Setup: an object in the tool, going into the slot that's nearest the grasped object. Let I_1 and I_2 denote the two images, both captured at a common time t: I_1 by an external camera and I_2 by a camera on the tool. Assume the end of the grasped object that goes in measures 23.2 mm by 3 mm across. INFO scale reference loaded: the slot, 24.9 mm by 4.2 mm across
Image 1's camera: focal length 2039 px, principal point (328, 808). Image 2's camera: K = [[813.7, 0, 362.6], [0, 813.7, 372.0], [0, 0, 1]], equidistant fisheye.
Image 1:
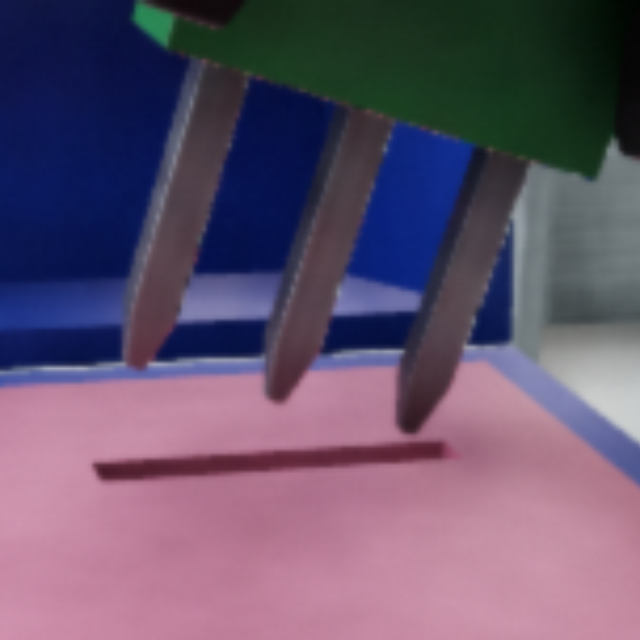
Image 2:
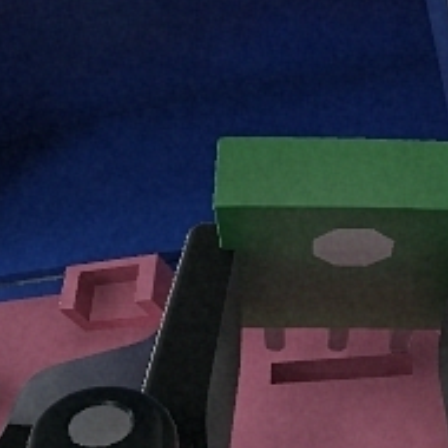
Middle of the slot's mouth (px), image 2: (340, 368)

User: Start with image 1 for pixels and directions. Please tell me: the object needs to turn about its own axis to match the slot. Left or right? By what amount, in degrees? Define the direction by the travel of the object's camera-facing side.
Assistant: 2 degrees left
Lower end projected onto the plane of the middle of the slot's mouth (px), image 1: (272, 450)
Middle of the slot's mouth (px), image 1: (279, 460)
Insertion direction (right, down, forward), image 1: [-0.03, 0.88, 0.47]
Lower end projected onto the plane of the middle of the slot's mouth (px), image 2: (341, 356)
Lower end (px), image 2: (336, 348)

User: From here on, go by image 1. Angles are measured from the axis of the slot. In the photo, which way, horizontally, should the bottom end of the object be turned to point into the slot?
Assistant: Right
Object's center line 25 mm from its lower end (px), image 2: (343, 285)
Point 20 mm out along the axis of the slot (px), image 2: (306, 320)
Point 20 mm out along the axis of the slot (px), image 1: (283, 153)
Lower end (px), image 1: (273, 400)
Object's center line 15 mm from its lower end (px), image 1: (343, 181)

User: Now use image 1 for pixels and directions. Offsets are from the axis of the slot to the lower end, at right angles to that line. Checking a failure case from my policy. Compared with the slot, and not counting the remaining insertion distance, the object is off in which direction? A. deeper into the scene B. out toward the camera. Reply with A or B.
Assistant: A

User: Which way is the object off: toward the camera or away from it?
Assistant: Away from the camera, 2.2 mm.

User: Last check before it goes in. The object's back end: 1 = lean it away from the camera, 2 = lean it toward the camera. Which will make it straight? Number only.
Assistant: 2

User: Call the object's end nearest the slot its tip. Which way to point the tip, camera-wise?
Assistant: Away from the camera.
